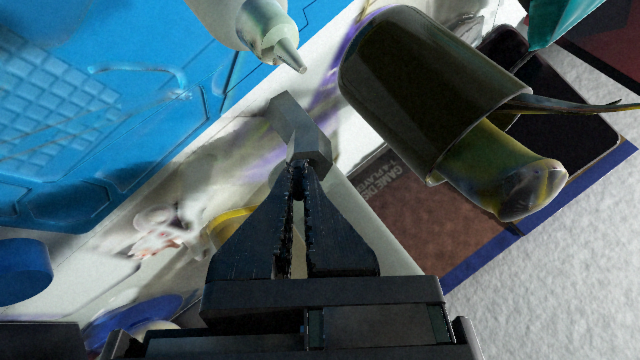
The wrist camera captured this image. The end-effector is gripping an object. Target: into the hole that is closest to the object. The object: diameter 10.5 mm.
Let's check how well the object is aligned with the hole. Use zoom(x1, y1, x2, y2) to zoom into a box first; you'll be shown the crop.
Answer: zoom(220, 120, 360, 260)
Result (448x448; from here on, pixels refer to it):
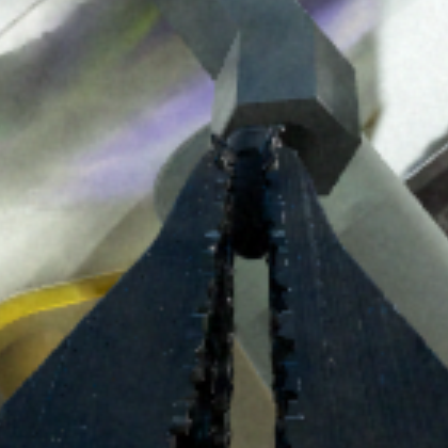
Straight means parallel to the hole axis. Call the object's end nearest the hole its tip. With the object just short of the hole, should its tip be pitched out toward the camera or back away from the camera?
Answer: Out toward the camera
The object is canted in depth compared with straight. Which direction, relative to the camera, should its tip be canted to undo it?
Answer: Toward the camera
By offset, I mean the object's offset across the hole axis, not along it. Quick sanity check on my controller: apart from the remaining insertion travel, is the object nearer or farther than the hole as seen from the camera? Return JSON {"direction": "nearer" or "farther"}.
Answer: {"direction": "nearer"}
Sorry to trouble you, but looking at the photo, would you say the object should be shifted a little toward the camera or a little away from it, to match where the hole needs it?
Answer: away
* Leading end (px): (254, 150)
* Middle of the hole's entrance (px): (284, 152)
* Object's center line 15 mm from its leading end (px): (252, 196)
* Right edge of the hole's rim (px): (323, 153)
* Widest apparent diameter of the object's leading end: 59 px
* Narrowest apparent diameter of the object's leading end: 50 px
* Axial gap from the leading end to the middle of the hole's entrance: 8.8 mm
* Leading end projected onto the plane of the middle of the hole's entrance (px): (255, 119)
